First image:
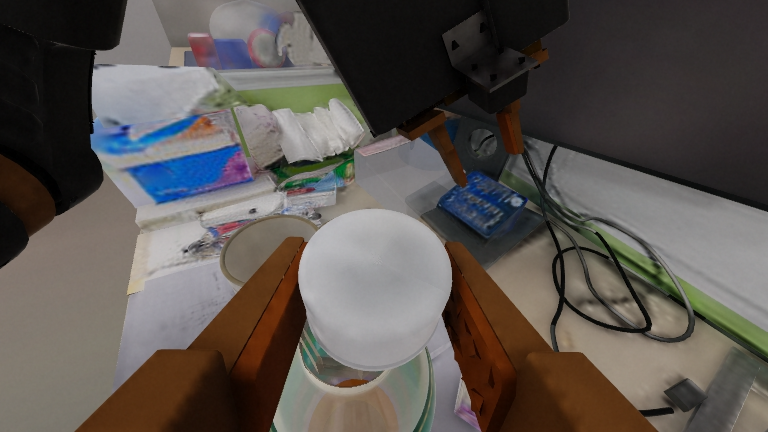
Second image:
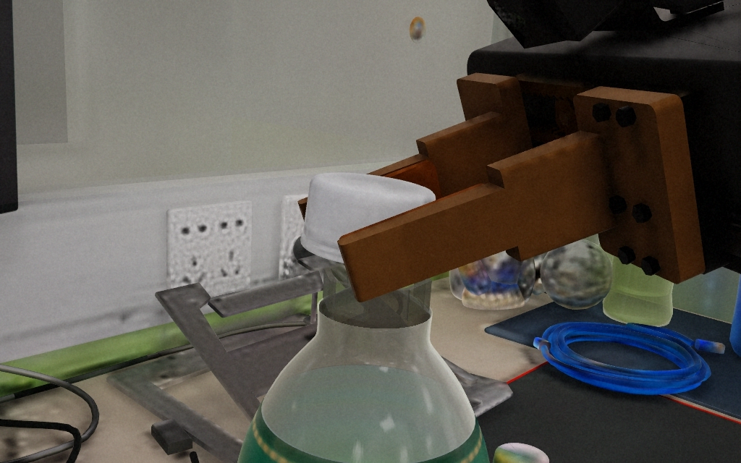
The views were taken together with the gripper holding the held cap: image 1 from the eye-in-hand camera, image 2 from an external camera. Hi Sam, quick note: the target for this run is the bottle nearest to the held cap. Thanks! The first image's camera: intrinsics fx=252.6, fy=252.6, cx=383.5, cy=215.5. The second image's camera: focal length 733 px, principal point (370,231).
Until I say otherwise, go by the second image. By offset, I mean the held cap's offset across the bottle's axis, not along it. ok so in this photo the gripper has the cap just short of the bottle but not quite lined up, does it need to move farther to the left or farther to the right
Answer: farther to the right

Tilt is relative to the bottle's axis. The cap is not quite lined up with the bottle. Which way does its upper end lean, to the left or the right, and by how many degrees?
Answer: To the right, 4°

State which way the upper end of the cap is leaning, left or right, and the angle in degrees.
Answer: Right, 4 degrees

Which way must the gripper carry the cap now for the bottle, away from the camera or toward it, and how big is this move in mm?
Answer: Toward the camera, 4.9 mm.

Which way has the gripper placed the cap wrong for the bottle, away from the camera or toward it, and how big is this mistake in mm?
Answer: Away from the camera, 4.9 mm.
